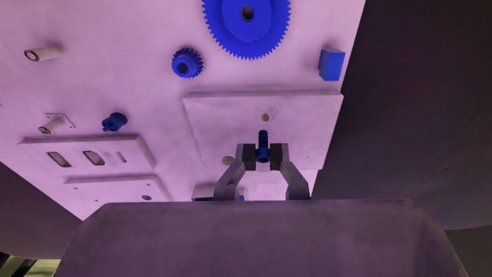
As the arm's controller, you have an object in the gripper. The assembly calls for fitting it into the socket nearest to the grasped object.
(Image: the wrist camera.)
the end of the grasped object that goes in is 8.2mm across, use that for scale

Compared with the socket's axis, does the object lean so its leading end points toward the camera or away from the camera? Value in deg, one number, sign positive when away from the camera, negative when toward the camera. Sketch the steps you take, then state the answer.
If it were straight, the object would be seen about 36° from end-on
It's seen about 51° from end-on
Its tail end leans 51 - 36 = 15° away from the camera, so its leading end points toward the camera
Final answer: -15

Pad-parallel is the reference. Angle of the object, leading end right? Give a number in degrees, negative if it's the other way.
0

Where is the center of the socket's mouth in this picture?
(265, 117)

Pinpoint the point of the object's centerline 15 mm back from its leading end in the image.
(262, 146)

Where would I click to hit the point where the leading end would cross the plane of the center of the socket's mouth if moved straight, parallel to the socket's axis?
(262, 118)
